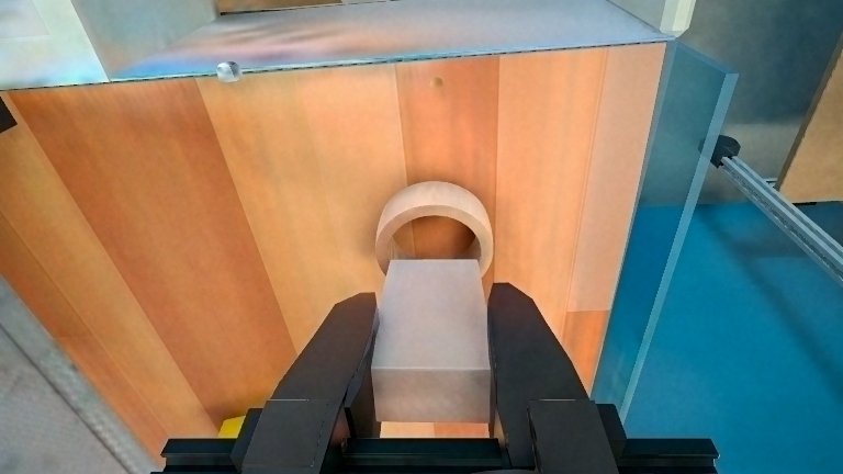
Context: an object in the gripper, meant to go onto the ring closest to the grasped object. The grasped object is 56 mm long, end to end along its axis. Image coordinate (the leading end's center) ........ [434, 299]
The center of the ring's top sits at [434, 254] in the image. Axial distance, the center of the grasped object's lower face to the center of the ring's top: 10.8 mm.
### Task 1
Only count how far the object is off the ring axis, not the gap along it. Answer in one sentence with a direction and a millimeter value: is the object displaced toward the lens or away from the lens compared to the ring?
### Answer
It is displaced 10.6 mm away from the lens.

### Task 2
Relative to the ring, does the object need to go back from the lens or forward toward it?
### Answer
Forward toward the lens, 10.6 mm.

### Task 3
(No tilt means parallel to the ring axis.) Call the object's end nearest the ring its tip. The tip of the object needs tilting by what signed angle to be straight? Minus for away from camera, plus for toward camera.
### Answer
+16°

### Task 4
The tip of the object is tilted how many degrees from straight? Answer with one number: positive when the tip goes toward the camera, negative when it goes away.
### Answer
-16°

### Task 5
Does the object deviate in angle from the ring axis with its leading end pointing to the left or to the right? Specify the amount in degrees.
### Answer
Right, 1°

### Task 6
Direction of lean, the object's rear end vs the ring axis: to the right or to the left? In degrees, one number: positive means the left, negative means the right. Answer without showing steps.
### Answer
+1
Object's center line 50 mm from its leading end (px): [431, 405]
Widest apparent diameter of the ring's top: 118 px
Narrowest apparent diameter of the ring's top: 92 px
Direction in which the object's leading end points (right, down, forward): [0.04, -0.36, 0.93]
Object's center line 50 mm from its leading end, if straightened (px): [434, 443]
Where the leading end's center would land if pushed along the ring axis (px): [434, 277]
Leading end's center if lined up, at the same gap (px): [434, 275]
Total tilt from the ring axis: 16°
